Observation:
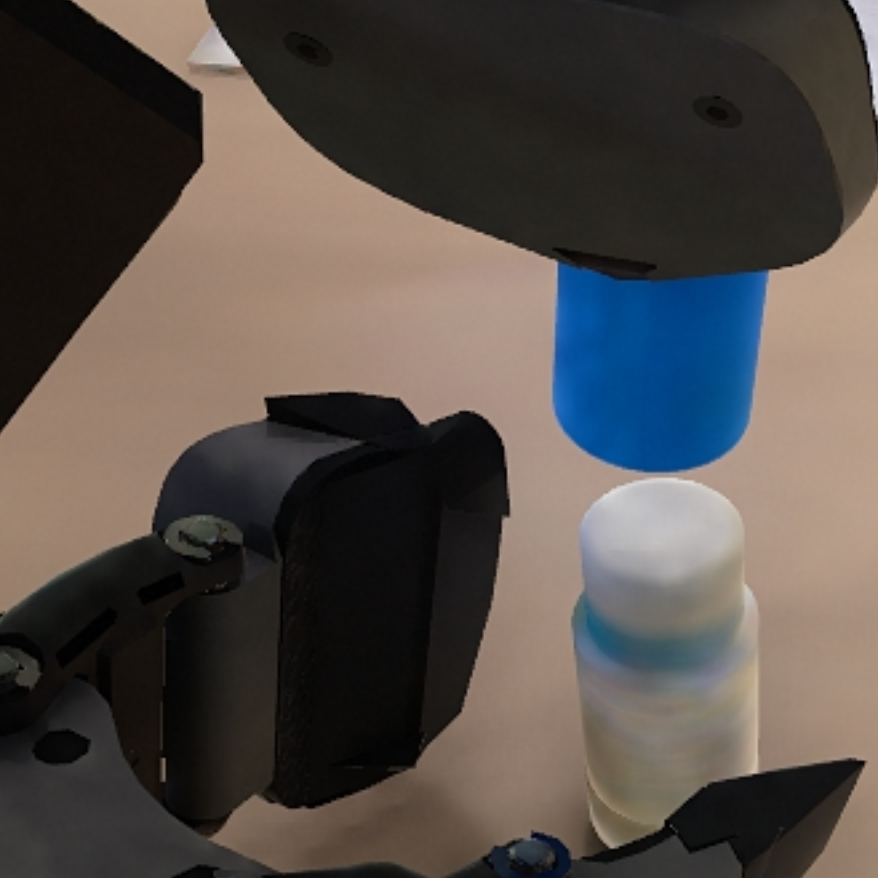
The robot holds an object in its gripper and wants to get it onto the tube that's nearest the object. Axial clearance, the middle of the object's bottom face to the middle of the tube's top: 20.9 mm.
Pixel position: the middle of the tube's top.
(661, 527)
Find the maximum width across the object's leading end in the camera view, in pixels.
198 px
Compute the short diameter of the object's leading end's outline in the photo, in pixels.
131 px
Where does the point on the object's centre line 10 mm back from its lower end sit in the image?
(657, 344)
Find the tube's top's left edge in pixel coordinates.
(577, 530)
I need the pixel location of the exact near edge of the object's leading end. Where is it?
(655, 473)
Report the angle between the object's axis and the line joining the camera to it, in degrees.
48 degrees
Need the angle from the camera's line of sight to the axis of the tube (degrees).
47 degrees
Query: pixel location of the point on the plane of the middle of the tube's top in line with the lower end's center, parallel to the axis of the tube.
(658, 525)
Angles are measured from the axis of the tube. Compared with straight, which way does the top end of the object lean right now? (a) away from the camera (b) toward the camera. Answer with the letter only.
b
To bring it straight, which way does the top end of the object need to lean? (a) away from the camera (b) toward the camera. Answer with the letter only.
a
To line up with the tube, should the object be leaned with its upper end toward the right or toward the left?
Its upper end should be leaned toward the left.
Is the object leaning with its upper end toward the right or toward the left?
Its upper end is leaning toward the right.
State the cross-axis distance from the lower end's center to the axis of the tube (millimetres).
0.6 mm
